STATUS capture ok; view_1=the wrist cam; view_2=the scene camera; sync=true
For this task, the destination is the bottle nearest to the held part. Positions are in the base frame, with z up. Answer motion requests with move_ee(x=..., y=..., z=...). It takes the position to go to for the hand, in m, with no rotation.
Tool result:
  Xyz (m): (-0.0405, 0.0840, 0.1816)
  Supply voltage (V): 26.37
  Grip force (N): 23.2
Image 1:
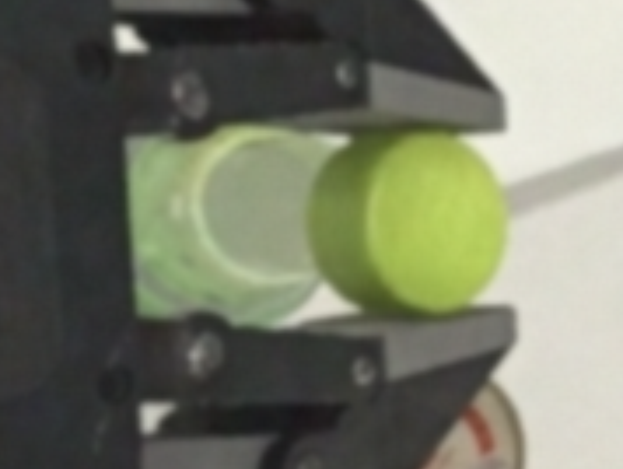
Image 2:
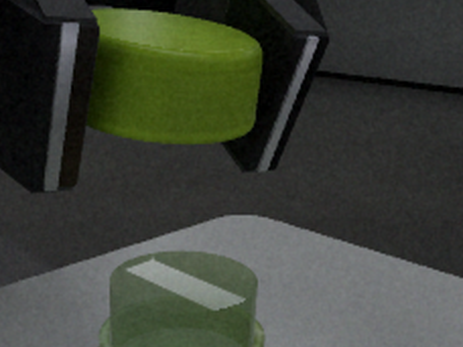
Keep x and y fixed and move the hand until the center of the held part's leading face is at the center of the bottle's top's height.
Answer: move_ee(x=-0.0405, y=0.0840, z=0.1523)
